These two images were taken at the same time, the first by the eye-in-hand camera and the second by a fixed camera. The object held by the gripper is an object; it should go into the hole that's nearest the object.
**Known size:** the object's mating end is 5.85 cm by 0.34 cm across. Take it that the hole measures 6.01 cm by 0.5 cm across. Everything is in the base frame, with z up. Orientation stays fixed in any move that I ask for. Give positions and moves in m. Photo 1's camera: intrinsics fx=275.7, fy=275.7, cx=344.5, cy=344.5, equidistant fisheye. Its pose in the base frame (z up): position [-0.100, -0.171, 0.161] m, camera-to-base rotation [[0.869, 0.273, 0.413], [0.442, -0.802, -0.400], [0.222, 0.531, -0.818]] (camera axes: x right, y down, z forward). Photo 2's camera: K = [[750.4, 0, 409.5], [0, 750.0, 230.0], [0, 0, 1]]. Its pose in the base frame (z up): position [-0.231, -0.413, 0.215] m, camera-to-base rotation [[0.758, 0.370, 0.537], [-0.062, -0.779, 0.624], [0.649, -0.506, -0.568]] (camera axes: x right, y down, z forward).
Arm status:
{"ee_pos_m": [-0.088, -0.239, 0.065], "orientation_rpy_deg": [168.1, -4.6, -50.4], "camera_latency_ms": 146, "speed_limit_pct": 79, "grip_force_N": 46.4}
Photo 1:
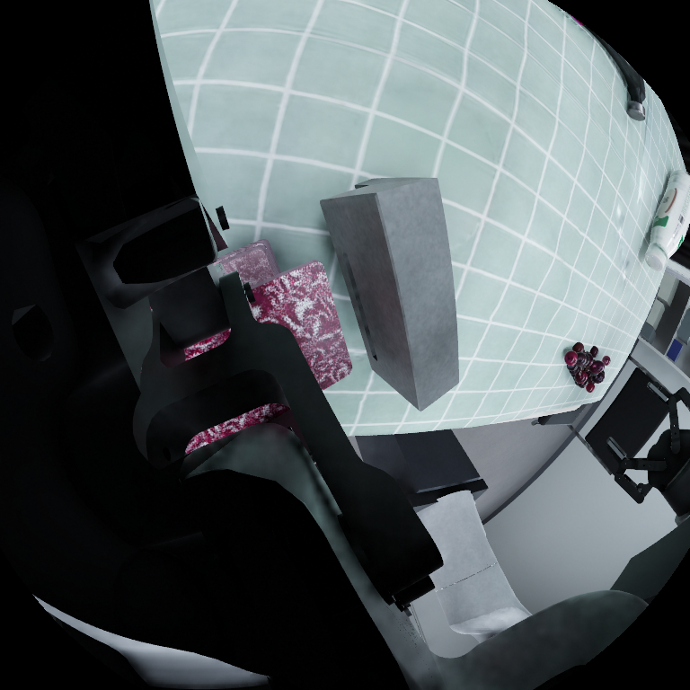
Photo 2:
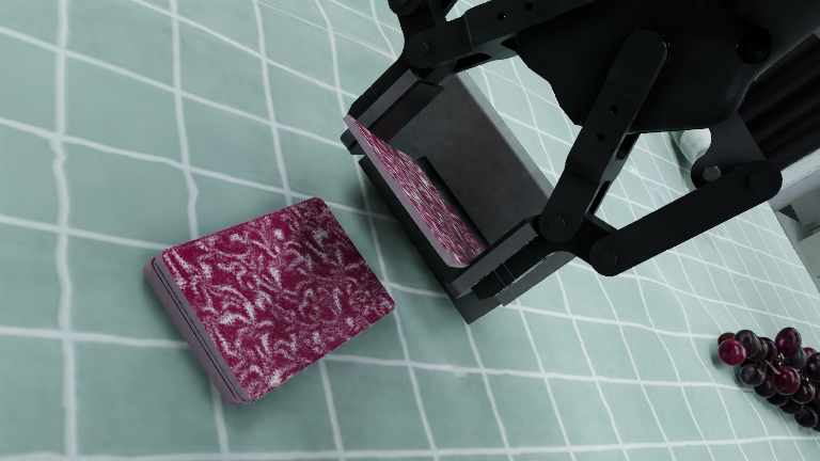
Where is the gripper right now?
[-0.088, -0.239, 0.065]
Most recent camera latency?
146 ms
